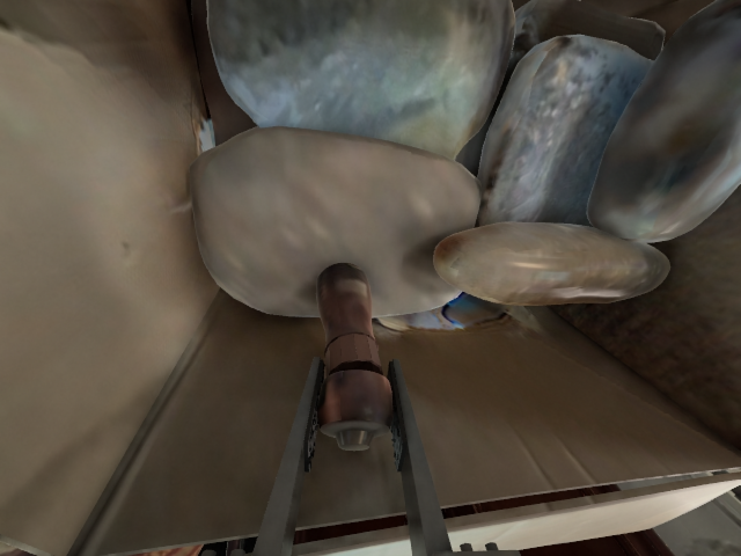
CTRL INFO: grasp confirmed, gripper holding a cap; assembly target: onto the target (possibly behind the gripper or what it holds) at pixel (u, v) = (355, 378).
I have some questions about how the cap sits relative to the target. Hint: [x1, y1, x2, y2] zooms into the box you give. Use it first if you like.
[270, 330, 420, 480]
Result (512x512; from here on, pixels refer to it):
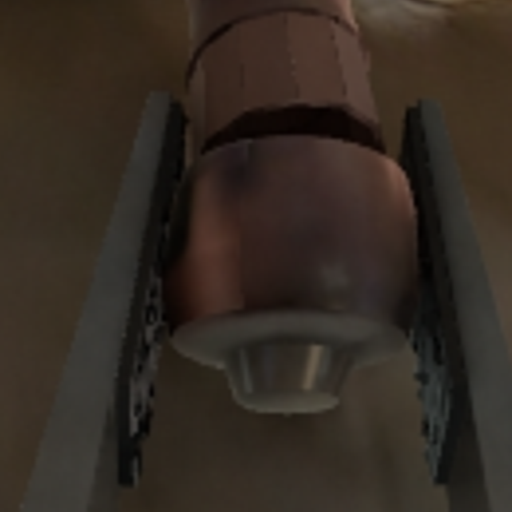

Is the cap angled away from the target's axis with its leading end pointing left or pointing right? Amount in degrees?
Right, 10°

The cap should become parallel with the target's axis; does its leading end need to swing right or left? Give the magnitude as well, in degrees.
Left, 10°

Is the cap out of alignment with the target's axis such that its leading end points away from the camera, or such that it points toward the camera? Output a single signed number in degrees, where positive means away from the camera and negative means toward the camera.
-12

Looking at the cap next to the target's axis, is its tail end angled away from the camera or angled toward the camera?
Away

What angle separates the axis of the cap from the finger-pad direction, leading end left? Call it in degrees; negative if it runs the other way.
0
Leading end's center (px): [294, 187]
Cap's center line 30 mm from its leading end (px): [287, 397]
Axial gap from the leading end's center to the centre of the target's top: 5.9 mm
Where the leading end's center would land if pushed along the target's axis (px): [290, 158]
